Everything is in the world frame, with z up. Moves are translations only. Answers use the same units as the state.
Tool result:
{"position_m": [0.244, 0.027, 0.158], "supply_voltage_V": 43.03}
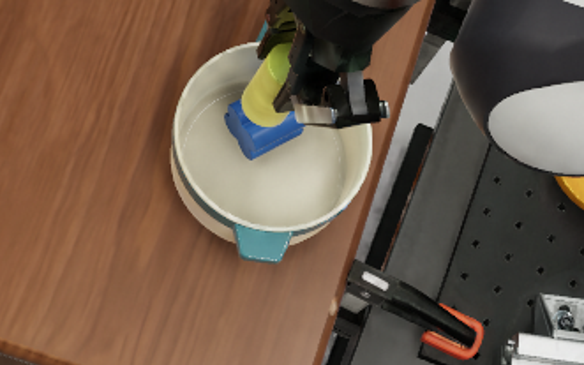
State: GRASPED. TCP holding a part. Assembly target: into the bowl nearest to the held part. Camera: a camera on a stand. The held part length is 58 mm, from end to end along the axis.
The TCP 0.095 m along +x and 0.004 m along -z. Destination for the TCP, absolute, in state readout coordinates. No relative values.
[0.339, 0.027, 0.154]
